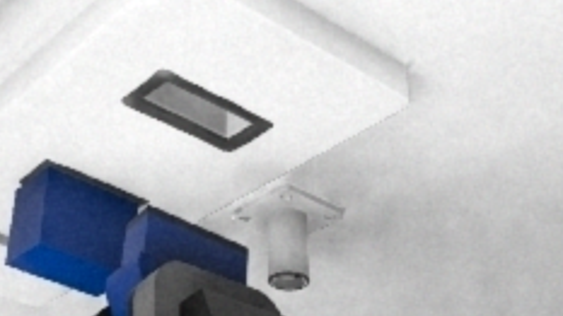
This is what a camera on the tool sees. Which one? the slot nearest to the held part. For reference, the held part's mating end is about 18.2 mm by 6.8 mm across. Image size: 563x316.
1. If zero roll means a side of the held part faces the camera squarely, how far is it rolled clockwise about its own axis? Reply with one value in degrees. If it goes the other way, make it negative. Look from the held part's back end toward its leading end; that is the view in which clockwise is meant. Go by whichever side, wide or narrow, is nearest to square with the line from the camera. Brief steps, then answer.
Across its leading end, its midline runs from [137, 214] to [236, 257]
Square to the camera, that would run from [129, 230] to [246, 241]
So it's rolled about 30° clockwise
Answer: 30
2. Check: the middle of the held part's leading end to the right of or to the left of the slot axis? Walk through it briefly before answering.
Leading end at [187, 236], slot at [198, 113]
Gap along the axis ≈ 23.2 mm
Pushed straight in, it lands at [192, 112]
Its miss has a component of 6.4 px to the left
Scale that way ≈ 5.99 px/mm
Offset = 6.4 / 5.99 = 1.1 mm
Answer: Left
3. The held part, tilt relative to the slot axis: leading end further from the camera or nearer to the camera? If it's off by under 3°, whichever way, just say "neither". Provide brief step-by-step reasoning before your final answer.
Leading end at [187, 236]
10 mm back along its center line: [183, 292]
If it were straight, that would be at [185, 295]
The difference has a component of 3.2 px nearer to the camera
At about 2.76 px/mm, that's 3.2 / 2.76 = 1.2 mm
Its back end leans asin(1.2 / 10) = 7° that way, so its leading end points further from the camera
Answer: Further
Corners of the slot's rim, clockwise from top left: [138, 101], [166, 80], [257, 125], [227, 143]
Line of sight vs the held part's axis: 56°
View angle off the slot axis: 56°
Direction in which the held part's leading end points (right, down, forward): [0.11, -0.77, 0.63]
